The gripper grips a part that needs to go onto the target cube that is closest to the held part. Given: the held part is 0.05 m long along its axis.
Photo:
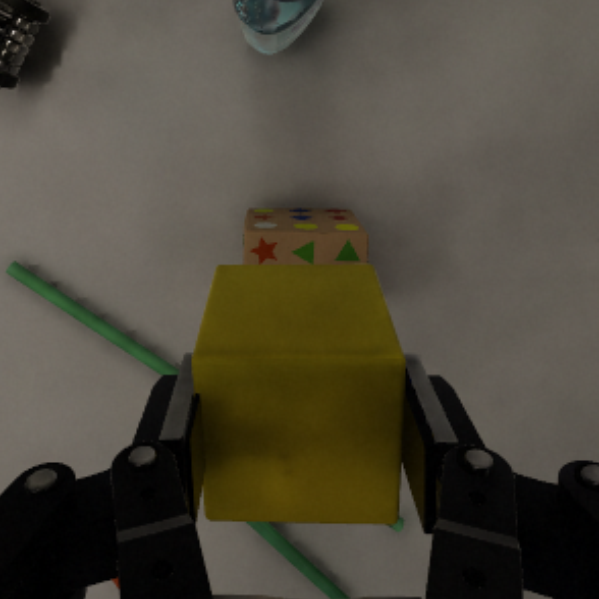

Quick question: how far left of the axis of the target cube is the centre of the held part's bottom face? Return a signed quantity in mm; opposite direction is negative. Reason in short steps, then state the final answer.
Leading end at [295, 331], target cube at [304, 292]
Gap along the axis ≈ 62.3 mm
Pushed straight on, it lands at [290, 273]
Its miss has a component of 11.7 px left
Scale that way ≈ 2.32 px/mm
Offset = 11.7 / 2.32 = 5.0 mm
Answer: 5.0
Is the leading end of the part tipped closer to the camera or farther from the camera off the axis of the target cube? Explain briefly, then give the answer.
If it were straight, the part would be seen about 23° from end-on
It's seen about 33° from end-on
Its tail end leans 33 - 23 = 10° farther from the camera, so its leading end points closer to the camera
Answer: closer
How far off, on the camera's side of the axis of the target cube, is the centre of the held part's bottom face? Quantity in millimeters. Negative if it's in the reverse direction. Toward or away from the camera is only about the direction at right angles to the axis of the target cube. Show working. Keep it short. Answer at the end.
Leading end at [295, 331], target cube at [304, 292]
Gap along the axis ≈ 62.3 mm
Pushed straight on, it lands at [290, 273]
Its miss has a component of 20.5 px closer to the camera
Scale that way ≈ 2.24 px/mm
Offset = 20.5 / 2.24 = 9.2 mm
Answer: 9.2
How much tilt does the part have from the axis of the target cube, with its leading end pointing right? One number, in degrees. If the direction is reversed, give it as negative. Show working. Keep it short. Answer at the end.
Leading end at [295, 331]
30 mm back along its center line: [297, 392]
If it were straight, that would be at [299, 375]
The difference has a component of 4.0 px left
At about 3.67 px/mm, that's 4.0 / 3.67 = 1.1 mm
Its tail end leans asin(1.1 / 30) = 2° that way, so its leading end points right
Answer: 2
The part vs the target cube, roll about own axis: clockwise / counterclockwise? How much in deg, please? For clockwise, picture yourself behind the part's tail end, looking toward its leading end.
3 degrees counterclockwise
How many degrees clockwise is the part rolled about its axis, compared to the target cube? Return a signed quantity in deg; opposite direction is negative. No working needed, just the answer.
-3
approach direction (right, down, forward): [0.04, -0.13, 0.99]
